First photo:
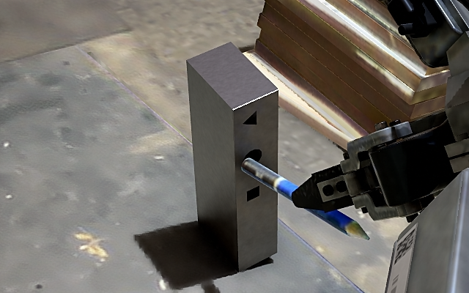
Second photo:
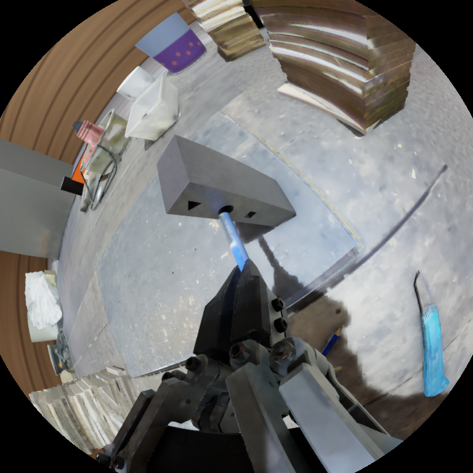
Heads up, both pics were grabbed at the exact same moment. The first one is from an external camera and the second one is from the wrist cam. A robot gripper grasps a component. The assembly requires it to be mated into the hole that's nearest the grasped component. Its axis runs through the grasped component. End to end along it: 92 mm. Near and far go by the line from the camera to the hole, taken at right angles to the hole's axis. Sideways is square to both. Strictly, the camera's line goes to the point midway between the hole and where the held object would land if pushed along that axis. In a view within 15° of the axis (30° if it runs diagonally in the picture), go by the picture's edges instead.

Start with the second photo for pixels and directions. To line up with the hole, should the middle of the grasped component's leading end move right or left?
Right
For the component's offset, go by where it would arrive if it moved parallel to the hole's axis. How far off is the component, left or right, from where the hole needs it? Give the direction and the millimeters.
3.0 mm left
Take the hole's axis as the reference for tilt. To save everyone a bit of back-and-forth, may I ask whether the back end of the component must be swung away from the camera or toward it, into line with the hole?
Away
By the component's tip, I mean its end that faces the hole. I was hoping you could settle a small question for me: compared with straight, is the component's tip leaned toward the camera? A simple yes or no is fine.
No
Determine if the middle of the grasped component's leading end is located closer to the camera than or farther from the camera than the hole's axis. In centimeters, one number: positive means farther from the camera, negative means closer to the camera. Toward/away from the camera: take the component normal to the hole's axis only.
0.38
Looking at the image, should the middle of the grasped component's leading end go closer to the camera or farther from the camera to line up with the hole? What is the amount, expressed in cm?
0.38 cm closer
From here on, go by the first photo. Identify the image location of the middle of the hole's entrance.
[252, 158]
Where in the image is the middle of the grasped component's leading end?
[247, 164]
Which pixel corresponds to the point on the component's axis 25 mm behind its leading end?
[277, 183]
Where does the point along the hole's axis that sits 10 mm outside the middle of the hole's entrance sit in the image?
[262, 168]
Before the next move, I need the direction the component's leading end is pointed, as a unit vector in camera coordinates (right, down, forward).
[-0.64, -0.38, 0.67]
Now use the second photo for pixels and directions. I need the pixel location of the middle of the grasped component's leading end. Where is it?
[223, 216]
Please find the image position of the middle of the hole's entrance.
[225, 210]
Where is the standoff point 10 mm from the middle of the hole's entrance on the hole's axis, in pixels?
[231, 222]
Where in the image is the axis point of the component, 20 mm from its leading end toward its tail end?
[232, 237]
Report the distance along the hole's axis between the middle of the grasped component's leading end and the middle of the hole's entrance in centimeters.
0.17 cm
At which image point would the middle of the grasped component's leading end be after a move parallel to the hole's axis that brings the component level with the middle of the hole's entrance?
[223, 214]
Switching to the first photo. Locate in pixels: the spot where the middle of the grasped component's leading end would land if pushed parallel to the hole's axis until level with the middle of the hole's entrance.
[245, 162]
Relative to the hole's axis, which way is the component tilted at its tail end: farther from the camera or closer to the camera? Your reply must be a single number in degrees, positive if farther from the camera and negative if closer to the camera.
-5.3
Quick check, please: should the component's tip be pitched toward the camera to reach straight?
Yes
